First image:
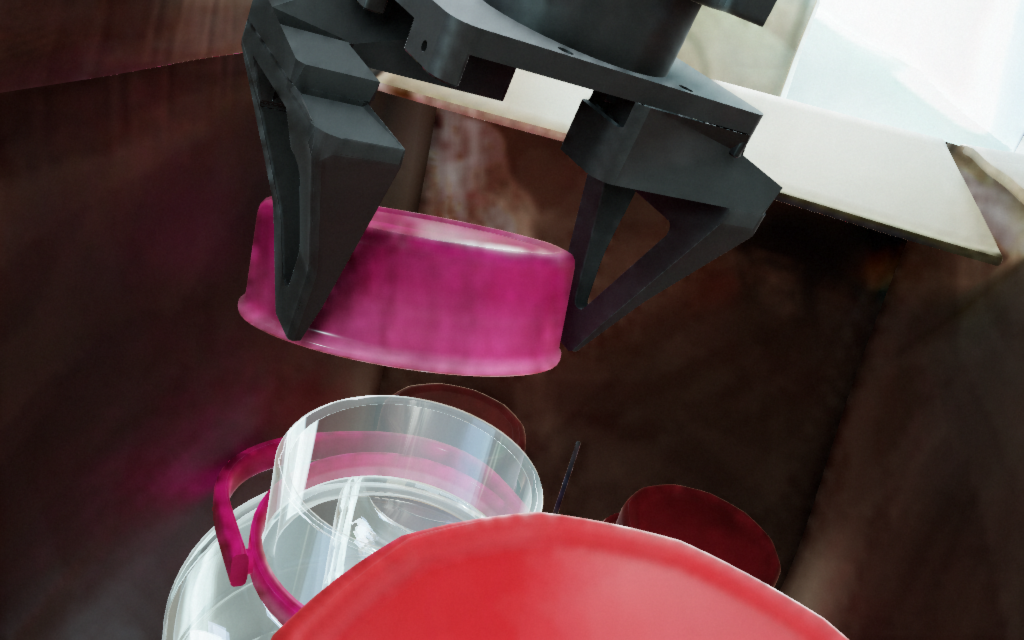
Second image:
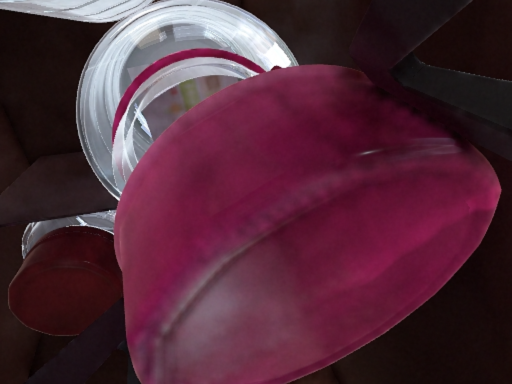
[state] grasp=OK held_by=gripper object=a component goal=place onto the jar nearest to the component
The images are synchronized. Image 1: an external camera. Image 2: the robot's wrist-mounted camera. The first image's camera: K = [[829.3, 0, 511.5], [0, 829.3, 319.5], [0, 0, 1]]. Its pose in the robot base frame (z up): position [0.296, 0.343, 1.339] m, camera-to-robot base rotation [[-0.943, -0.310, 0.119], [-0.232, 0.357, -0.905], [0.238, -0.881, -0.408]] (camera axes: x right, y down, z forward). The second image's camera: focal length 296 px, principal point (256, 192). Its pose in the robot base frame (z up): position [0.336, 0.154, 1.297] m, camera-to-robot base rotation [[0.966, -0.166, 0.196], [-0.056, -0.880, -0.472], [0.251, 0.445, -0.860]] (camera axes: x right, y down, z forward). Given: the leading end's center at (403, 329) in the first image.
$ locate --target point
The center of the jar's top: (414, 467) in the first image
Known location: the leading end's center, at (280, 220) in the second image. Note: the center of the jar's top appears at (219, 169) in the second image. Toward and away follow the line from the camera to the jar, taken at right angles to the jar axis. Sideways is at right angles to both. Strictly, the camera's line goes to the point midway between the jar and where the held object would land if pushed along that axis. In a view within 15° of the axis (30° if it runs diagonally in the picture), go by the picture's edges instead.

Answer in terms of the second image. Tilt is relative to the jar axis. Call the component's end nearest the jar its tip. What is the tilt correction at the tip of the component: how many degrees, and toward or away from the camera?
15° away from the camera
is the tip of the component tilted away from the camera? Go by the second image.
no
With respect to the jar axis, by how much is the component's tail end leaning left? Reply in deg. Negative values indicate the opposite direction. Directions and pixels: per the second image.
-1
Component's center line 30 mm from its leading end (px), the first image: (418, 243)
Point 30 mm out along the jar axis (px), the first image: (430, 398)
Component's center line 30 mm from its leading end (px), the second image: (322, 290)
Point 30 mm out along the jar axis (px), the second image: (229, 197)
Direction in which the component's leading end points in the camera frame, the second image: [-0.36, -0.62, 0.70]
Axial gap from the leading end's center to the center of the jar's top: 52.1 mm
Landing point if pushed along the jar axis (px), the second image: (247, 166)
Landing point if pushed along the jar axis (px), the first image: (377, 452)
